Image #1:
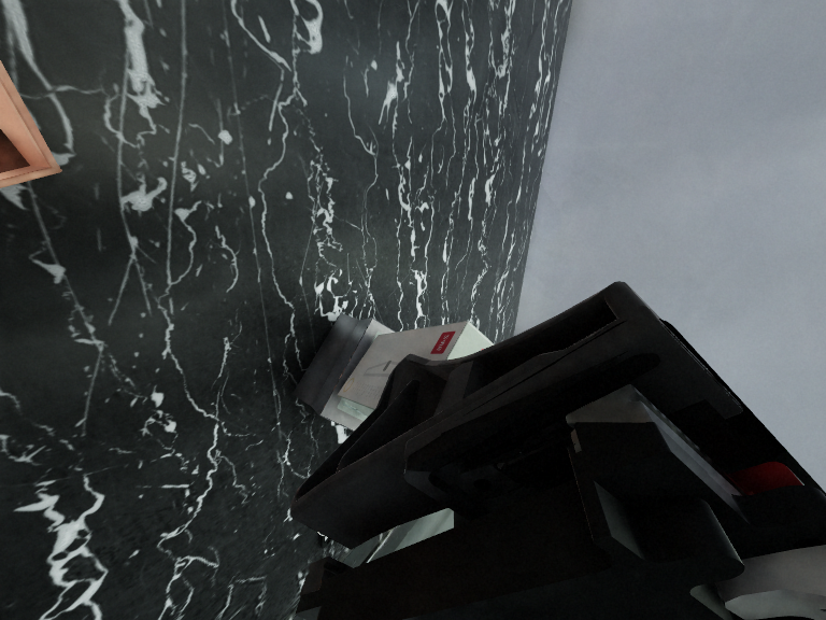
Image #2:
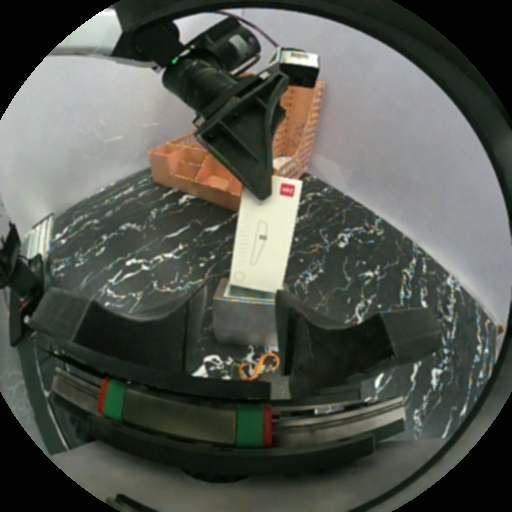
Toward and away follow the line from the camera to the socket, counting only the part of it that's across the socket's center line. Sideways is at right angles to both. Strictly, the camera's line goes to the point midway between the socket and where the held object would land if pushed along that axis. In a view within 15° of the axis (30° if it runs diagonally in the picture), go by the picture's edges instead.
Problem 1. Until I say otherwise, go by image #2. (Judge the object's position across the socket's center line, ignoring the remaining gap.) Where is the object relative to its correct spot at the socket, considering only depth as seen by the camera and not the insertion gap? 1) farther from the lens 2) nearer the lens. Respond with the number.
1

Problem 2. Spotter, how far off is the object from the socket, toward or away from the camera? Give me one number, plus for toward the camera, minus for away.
-7 mm

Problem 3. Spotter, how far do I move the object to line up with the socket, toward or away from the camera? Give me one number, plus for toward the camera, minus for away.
+7 mm

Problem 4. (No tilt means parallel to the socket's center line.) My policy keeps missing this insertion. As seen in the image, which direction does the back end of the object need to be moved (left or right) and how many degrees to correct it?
Left, 3 degrees

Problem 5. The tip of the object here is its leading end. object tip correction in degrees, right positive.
3

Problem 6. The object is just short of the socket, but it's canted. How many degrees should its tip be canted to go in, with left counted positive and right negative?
-3°

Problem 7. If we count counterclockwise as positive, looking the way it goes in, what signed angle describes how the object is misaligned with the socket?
-8°
